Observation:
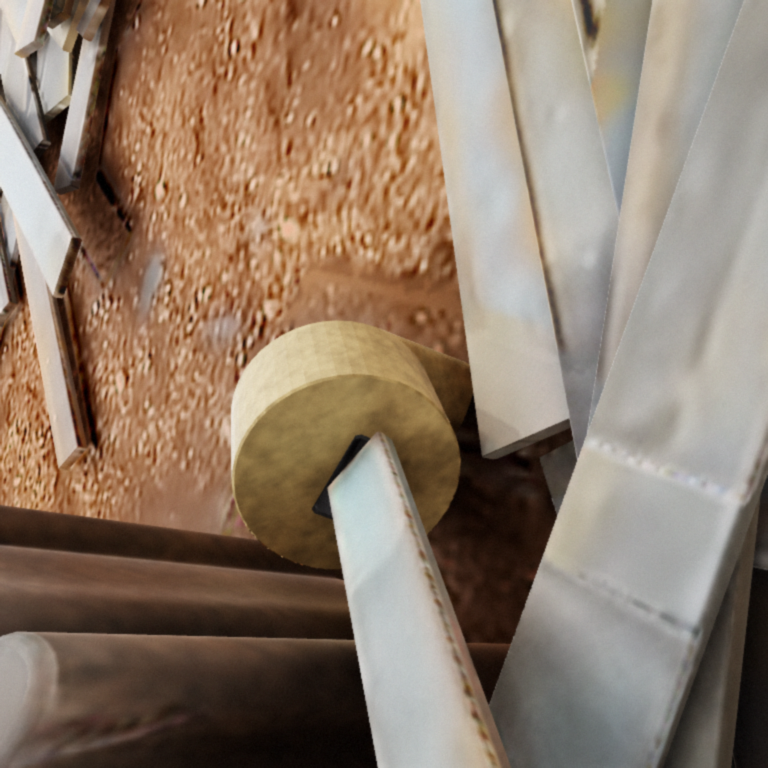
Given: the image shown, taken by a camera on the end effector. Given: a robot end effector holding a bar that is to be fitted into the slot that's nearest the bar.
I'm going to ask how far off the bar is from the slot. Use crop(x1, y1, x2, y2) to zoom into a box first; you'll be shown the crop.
crop(180, 340, 580, 740)
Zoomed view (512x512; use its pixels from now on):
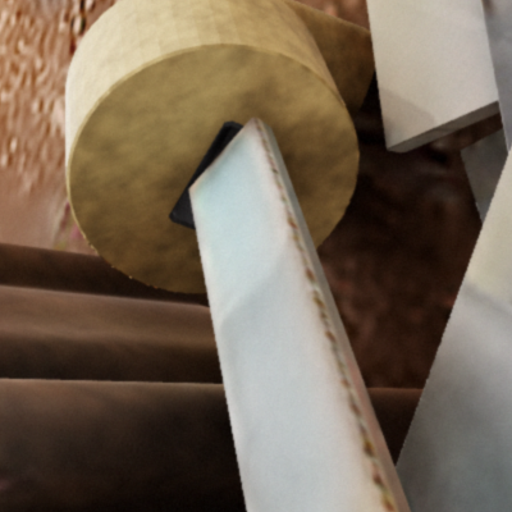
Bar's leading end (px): (230,160)
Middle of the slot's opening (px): (216,177)
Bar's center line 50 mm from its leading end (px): (271,316)
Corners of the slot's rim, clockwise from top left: (225,123), (262,138), (206,229), (170,216)
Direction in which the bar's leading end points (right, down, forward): [-0.15, -0.37, 0.92]

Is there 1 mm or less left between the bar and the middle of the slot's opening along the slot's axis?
No
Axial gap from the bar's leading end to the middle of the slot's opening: 4.3 mm
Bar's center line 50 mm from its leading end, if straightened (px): (276,340)
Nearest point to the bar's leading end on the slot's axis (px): (218,190)
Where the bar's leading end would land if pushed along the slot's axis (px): (227,148)

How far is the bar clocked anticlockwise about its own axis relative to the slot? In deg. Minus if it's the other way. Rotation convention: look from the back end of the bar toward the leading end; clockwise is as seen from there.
-12

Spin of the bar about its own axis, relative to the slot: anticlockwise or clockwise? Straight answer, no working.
Clockwise

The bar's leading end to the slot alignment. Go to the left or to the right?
Left

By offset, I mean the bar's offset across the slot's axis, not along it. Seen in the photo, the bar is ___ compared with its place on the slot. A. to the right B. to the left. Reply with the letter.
A

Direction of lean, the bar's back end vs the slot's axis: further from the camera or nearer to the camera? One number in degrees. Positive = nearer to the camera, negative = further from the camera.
5

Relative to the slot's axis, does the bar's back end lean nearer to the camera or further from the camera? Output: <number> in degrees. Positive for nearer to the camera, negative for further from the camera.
5

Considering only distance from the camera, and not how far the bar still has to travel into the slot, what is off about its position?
It is too close to the camera
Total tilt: 5°
